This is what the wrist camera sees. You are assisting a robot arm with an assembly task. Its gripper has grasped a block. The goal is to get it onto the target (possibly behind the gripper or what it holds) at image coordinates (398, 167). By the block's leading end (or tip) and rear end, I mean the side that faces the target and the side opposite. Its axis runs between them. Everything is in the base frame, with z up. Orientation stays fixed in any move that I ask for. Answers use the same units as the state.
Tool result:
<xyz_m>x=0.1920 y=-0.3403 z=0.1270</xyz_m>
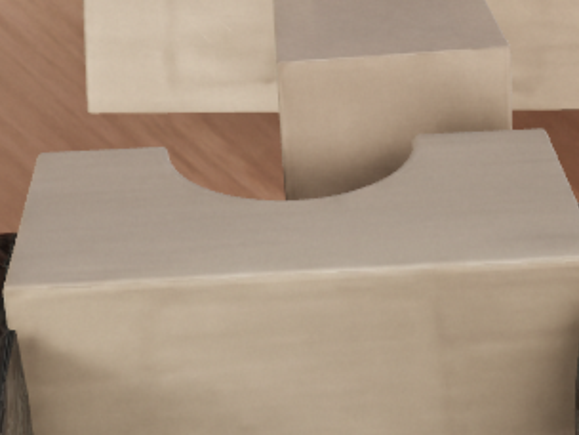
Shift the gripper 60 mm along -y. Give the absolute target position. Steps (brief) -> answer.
Now at x=0.1920 y=-0.3403 z=0.1270
Move by x=0.0000 y=-0.0600 z=0.0000
x: 0.1920 + 0.0000 = 0.1920
y: -0.3403 - 0.0600 = -0.4003
z: 0.1270 + 0.0000 = 0.1270
So: x=0.1920 y=-0.4003 z=0.1270
